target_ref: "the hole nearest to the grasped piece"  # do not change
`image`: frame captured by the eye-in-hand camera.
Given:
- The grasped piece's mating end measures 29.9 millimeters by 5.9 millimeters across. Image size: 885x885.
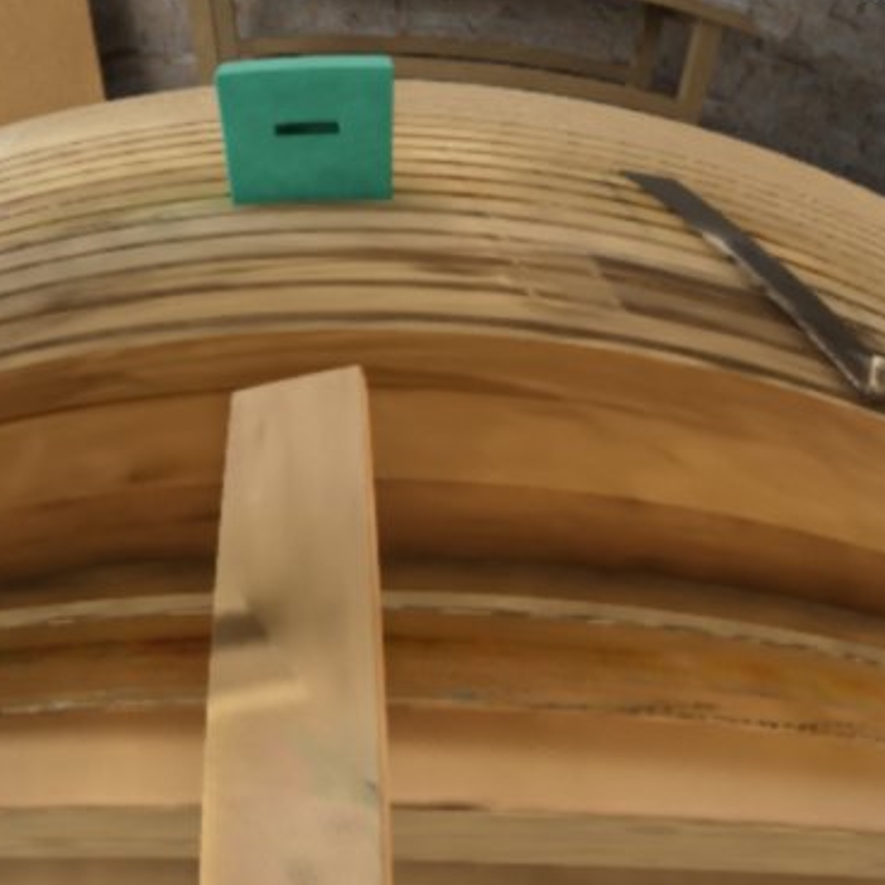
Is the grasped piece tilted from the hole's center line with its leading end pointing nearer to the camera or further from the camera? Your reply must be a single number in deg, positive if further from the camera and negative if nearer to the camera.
-3
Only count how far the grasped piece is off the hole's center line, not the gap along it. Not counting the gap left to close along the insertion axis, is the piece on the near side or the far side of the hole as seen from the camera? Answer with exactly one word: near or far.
near
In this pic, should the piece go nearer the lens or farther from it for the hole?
Farther
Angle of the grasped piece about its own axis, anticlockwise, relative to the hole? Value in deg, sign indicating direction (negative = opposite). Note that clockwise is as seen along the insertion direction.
14
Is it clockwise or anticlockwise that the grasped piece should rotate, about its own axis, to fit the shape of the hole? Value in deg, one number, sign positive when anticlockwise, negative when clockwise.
-14
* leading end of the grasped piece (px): [298, 385]
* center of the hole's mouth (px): [306, 128]
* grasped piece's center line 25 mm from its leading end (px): [297, 456]
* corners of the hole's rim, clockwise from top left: [273, 124], [339, 121], [339, 133], [274, 136]
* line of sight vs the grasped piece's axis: 39°
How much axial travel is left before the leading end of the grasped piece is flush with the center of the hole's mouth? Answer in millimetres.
Can't tell exactly at this size: about 224 to 267 mm. A closer look would settle it.
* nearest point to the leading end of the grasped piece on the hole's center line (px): [288, 415]
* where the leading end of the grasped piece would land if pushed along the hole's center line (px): [311, 112]
